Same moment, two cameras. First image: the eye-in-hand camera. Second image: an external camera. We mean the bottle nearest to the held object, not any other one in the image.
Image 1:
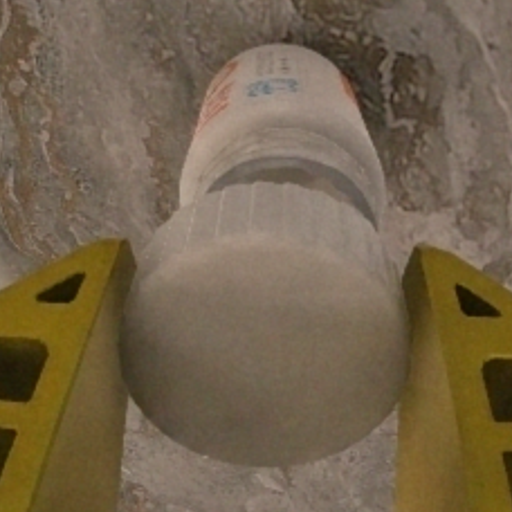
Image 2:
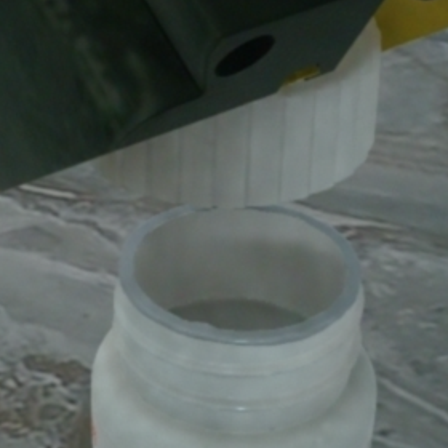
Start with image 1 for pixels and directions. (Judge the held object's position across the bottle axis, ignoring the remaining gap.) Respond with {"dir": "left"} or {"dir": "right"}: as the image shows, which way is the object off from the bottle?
{"dir": "left"}
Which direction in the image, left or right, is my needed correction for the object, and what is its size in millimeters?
Right, 3 mm
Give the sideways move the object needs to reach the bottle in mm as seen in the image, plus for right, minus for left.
+3 mm
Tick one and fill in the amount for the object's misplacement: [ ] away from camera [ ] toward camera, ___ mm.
Toward camera, 2 mm
